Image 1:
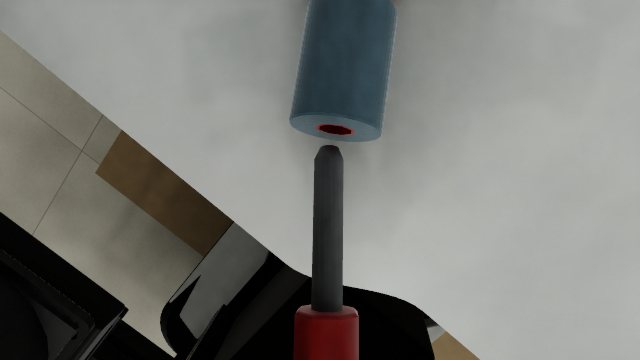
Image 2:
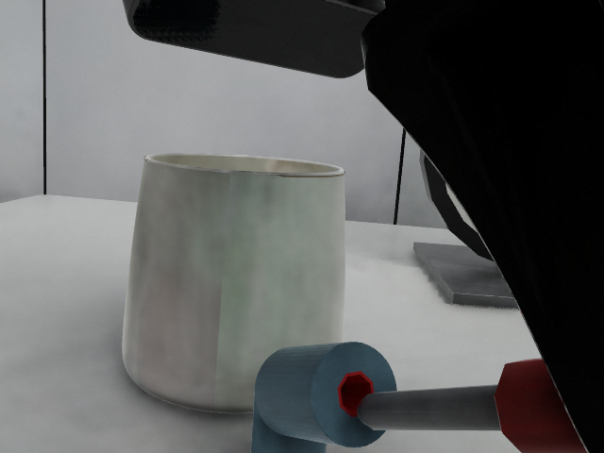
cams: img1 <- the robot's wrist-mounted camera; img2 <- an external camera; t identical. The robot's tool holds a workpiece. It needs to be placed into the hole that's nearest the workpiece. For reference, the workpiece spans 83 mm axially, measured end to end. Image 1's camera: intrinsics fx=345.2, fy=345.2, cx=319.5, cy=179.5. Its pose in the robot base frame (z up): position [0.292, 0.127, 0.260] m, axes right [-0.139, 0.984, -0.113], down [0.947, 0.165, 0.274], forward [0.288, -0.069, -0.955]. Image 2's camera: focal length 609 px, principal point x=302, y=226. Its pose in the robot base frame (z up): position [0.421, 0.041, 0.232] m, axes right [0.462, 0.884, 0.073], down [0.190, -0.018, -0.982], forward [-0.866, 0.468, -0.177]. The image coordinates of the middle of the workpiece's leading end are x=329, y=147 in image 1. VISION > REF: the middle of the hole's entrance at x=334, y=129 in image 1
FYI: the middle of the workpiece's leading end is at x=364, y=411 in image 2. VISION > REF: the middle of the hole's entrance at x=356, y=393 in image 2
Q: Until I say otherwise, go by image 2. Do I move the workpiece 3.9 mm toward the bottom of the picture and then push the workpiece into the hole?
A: Not yet. That move goes the wrong way. Tilt the workpiece's rear end 4° toward the bottom of the picture and 7° to the near side, pivoting on its leading end. Move the workpiece 3.9 mm toward the top of the picture. Then push it straight in.
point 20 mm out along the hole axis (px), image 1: x=324, y=203
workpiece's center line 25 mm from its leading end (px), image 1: x=328, y=237
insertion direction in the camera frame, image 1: [0.15, -0.98, 0.11]
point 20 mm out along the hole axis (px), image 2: x=407, y=396
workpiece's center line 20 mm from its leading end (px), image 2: x=426, y=409
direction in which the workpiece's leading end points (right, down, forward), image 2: [-0.58, 0.25, 0.77]
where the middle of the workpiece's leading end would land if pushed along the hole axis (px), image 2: x=354, y=410
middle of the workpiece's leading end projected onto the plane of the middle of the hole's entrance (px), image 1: x=331, y=132

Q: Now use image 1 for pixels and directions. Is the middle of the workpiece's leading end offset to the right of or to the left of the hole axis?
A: left

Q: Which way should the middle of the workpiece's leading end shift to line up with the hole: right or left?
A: right
